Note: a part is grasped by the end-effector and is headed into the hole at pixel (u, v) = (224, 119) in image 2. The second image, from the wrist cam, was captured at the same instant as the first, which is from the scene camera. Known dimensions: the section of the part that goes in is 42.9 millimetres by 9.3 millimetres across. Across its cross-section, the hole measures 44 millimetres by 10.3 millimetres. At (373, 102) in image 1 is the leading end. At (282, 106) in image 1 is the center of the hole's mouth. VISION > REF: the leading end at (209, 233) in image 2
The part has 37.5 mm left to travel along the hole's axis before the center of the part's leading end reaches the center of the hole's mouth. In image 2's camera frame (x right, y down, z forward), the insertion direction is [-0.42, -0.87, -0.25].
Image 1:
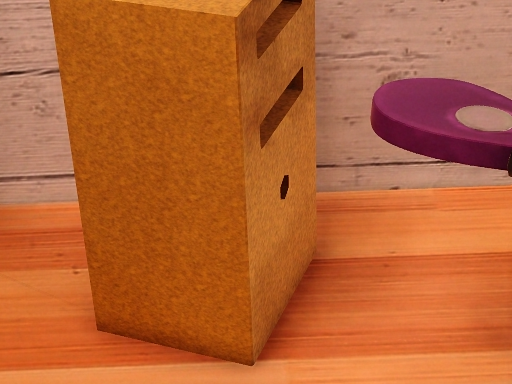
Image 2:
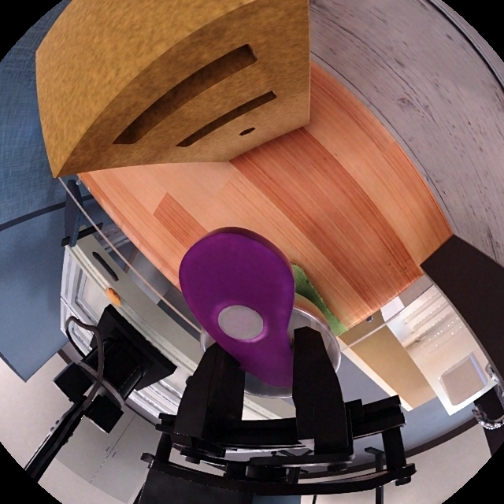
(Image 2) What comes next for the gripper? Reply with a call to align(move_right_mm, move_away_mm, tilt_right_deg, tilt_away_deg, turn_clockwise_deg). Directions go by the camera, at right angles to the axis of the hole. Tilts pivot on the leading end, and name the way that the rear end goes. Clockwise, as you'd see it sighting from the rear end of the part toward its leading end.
align(22.6, 9.8, 1, -3, -6)

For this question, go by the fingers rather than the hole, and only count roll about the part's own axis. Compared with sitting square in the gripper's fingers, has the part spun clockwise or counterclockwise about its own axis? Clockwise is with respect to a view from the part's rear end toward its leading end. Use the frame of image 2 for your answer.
Clockwise
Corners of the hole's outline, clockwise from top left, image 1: (302, 64), (303, 90), (260, 151), (259, 124)
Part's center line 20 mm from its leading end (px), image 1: (435, 114)
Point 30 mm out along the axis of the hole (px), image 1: (365, 119)
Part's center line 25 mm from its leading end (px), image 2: (239, 292)
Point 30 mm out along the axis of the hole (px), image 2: (256, 186)
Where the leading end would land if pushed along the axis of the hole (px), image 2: (164, 138)
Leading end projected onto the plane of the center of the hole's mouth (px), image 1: (263, 85)
